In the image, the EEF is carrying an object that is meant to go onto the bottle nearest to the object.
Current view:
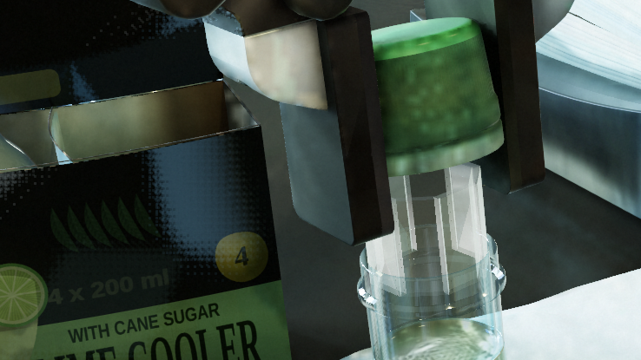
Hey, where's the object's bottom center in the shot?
(427, 155)
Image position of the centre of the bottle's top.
(420, 178)
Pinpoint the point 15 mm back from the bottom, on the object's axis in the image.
(409, 66)
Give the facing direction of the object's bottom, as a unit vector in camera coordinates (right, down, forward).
[0.19, 0.96, 0.22]
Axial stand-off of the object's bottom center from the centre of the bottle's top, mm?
4.1 mm
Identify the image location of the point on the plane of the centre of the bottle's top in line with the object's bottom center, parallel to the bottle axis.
(429, 179)
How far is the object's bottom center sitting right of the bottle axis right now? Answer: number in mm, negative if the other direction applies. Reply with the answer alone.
1.5
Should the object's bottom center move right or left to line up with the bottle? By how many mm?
Left, 1.5 mm
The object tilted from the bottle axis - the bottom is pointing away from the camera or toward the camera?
Toward
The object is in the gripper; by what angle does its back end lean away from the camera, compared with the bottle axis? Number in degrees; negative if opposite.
9
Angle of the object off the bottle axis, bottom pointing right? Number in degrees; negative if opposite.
5
